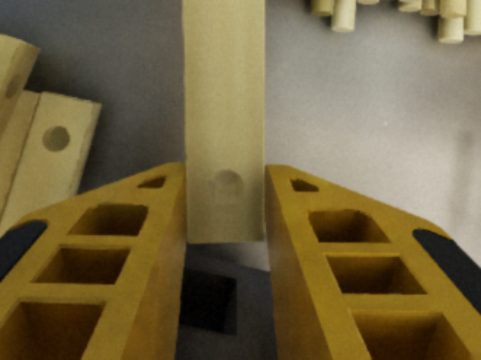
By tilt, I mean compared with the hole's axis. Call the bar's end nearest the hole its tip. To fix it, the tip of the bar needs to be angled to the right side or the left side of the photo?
It needs to be angled to the left side.
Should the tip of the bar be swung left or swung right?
It should be swung left.
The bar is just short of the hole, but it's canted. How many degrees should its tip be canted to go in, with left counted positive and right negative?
+17°
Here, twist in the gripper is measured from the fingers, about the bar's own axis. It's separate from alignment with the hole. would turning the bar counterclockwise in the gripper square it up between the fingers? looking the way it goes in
no
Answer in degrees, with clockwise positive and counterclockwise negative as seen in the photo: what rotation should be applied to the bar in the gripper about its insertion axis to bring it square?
+2°
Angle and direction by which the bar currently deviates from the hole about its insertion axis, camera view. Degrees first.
2° counterclockwise
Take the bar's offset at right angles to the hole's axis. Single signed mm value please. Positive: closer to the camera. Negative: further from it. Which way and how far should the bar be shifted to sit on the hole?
2.7
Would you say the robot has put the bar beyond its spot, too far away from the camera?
Yes
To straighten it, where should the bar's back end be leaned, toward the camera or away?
It should be leaned toward the camera.
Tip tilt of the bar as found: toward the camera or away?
As found, the tip is tilted 8° toward the camera.
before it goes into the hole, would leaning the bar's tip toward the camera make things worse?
yes
